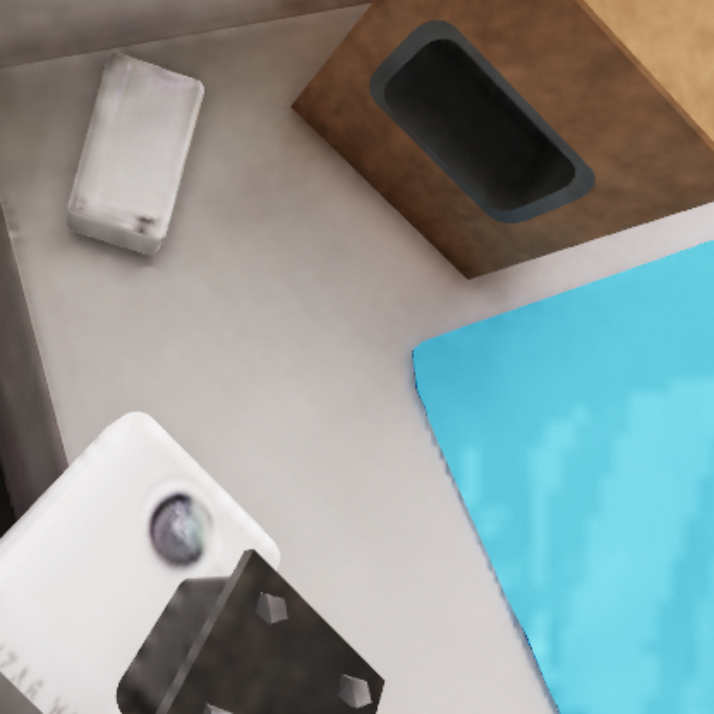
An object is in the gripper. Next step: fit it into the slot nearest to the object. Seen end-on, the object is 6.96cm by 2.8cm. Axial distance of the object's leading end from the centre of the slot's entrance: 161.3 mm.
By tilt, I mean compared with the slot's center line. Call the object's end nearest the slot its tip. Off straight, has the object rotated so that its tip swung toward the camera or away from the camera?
Away from the camera
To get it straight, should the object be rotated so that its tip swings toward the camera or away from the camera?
Toward the camera
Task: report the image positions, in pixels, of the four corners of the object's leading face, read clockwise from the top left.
[123, 421], [146, 406], [284, 547], [244, 543]
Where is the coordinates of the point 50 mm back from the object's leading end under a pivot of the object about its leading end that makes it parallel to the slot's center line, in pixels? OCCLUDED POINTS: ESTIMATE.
[105, 596]
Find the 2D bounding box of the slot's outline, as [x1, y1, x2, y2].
[384, 41, 574, 210]
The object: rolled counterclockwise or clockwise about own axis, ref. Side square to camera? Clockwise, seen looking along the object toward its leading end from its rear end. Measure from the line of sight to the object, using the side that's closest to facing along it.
clockwise
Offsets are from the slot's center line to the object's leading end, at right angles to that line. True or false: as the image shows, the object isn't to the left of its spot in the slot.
True
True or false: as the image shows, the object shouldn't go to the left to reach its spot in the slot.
False
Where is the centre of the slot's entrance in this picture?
[473, 132]
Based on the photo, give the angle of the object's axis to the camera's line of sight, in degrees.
66°
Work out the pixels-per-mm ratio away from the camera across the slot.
3.0
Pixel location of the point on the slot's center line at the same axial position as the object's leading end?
[193, 475]
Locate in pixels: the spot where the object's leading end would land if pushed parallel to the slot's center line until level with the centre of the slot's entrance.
[480, 135]
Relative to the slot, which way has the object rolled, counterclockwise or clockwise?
counterclockwise
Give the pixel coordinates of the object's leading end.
[199, 480]
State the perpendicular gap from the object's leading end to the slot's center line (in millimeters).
2.4 mm
